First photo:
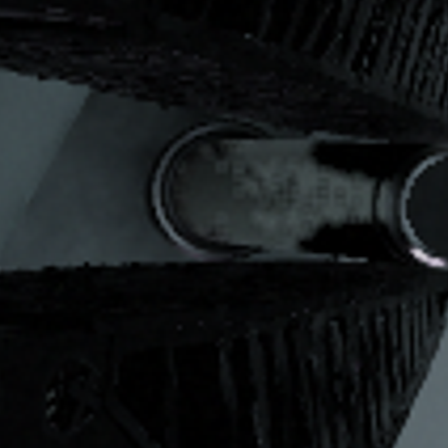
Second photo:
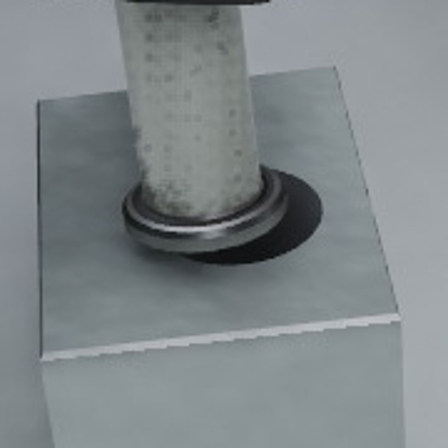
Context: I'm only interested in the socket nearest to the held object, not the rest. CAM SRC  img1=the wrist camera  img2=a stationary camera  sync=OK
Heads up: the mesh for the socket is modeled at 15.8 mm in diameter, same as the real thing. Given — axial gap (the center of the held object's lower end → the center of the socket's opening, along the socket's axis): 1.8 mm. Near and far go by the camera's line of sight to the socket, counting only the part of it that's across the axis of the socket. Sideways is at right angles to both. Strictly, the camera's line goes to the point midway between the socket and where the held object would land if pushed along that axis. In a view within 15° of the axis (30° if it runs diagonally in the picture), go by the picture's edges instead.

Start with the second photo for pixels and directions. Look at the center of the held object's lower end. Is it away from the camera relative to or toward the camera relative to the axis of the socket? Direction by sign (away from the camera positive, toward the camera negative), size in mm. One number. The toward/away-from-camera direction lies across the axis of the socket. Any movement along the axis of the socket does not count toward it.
-2.0
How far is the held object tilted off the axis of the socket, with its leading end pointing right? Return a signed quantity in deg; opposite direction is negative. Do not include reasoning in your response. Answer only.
2
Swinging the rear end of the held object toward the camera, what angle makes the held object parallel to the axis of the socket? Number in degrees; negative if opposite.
6
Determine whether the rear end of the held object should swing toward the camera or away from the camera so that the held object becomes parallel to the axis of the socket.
Toward
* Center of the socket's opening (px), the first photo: (246, 182)
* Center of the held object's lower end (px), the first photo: (218, 190)
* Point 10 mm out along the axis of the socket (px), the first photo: (279, 195)
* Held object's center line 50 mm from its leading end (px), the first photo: (417, 204)
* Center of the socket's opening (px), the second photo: (236, 214)
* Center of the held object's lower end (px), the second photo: (205, 213)
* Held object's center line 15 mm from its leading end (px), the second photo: (185, 64)
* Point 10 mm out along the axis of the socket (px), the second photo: (228, 123)
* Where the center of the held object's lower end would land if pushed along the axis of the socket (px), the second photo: (207, 229)
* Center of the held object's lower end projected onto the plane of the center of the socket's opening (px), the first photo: (212, 187)
